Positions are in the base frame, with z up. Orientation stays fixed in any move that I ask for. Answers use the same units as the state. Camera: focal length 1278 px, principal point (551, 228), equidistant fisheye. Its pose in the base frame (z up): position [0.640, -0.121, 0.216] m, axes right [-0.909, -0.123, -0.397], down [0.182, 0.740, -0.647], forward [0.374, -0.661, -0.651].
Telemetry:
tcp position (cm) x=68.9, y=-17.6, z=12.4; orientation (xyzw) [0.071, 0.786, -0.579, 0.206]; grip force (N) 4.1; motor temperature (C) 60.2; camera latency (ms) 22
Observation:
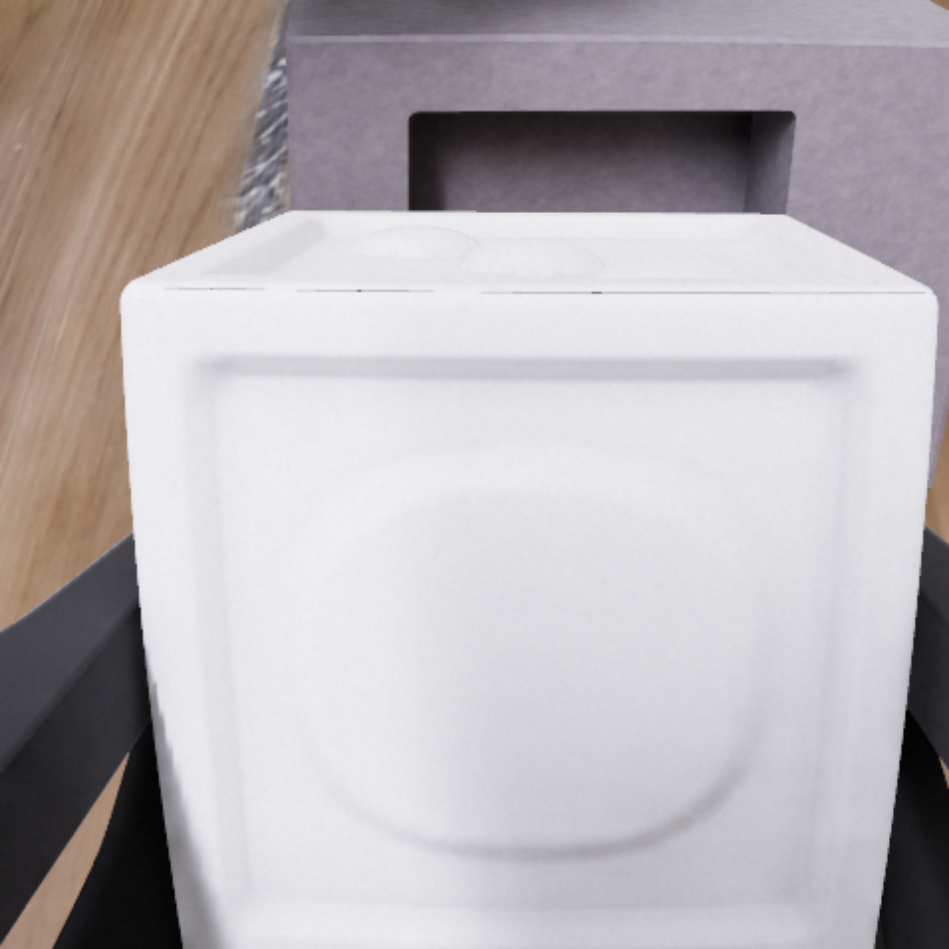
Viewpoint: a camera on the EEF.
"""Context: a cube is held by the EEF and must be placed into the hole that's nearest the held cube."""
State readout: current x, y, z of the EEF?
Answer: x=68.9, y=-17.6, z=12.4

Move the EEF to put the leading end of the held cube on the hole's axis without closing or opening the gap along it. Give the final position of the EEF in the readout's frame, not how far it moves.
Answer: x=67.7, y=-17.8, z=11.4

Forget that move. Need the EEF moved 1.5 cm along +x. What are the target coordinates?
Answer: x=70.4, y=-17.6, z=12.4
